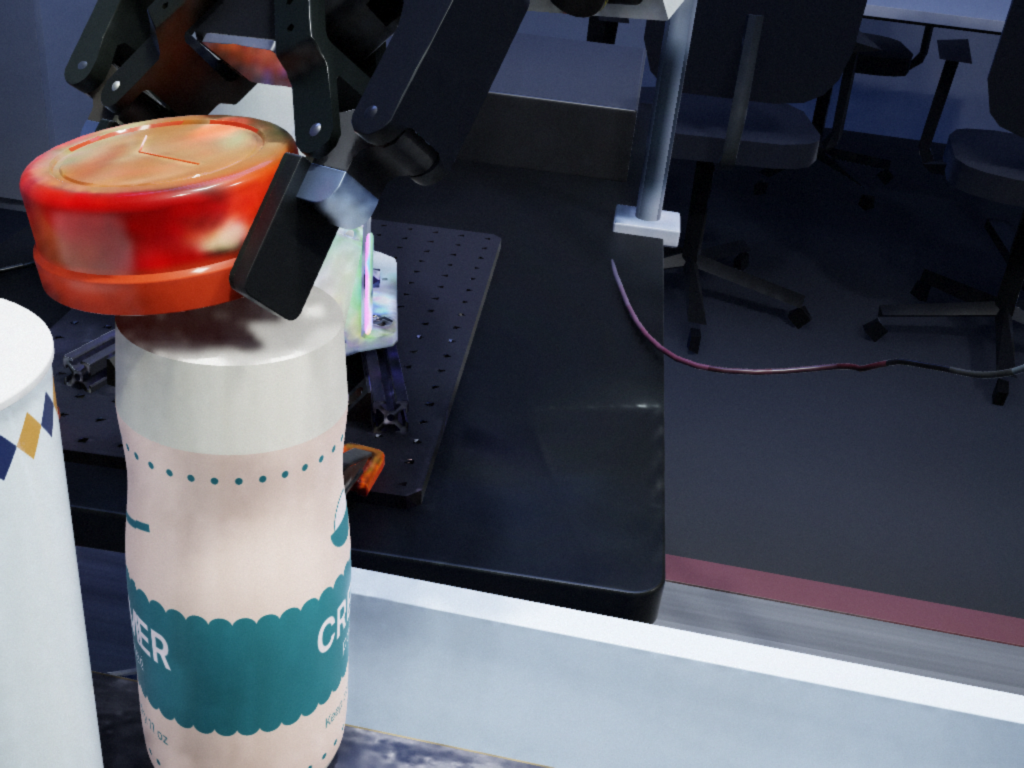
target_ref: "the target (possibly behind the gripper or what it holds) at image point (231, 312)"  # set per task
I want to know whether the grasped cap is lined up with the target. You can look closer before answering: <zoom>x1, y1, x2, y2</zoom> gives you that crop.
<zoom>0, 0, 610, 610</zoom>
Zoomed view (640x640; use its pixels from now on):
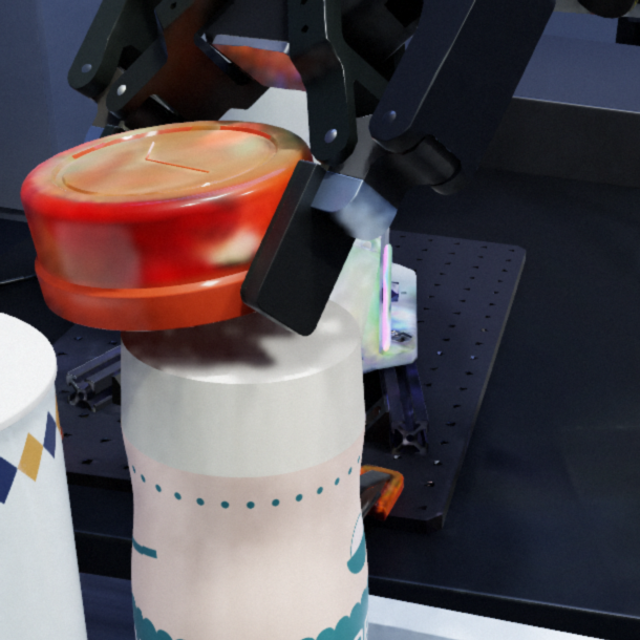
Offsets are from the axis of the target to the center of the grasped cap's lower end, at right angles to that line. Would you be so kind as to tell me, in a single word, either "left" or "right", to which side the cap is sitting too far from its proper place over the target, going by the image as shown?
left
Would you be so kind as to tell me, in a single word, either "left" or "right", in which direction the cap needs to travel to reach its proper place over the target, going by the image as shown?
right
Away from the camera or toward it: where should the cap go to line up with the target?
Toward it
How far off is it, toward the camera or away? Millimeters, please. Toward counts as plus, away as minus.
-10.0 mm
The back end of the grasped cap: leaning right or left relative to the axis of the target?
Left
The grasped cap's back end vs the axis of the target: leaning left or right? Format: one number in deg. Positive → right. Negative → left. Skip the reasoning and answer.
-8.4
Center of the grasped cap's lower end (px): (193, 269)
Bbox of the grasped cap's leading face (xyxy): [44, 218, 334, 331]
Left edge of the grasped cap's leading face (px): (44, 291)
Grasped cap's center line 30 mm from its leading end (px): (169, 160)
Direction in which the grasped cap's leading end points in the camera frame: [0.05, 0.87, 0.50]
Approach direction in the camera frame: [-0.09, 0.87, 0.48]
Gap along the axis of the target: 13.0 mm
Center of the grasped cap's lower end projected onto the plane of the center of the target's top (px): (196, 313)
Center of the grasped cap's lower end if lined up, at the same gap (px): (241, 283)
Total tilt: 8.5 degrees
